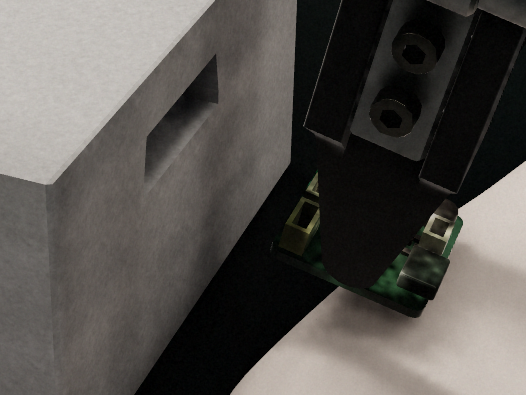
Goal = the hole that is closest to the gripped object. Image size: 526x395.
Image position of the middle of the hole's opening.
(182, 121)
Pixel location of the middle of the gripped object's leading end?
(300, 193)
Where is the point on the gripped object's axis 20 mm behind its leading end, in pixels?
(428, 248)
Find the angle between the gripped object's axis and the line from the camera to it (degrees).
83 deg
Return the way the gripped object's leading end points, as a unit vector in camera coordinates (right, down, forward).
[-0.91, -0.38, 0.15]
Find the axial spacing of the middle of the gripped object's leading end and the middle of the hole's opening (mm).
21.4 mm
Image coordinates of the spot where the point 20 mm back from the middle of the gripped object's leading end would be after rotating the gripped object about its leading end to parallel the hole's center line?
(433, 225)
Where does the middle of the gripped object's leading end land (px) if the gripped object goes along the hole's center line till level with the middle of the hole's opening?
(164, 161)
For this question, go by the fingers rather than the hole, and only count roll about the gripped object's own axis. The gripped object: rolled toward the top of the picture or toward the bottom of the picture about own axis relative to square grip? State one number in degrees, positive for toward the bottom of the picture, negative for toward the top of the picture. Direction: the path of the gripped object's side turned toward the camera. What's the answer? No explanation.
-7
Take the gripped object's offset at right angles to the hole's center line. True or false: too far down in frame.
True
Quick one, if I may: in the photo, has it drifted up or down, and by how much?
Down, 6.5 mm
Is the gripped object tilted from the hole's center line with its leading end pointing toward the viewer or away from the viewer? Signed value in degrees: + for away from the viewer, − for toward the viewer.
-8
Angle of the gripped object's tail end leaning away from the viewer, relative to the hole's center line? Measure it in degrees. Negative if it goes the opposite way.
+8
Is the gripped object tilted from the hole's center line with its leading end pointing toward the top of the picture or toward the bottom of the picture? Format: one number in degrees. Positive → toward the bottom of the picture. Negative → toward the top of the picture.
-10
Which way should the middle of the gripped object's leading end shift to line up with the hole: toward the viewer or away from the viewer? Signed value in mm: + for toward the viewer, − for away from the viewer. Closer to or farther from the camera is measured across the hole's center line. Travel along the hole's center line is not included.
-3.8
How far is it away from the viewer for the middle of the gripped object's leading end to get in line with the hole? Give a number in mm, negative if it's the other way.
+3.8
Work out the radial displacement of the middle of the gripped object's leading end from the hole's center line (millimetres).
7.5 mm
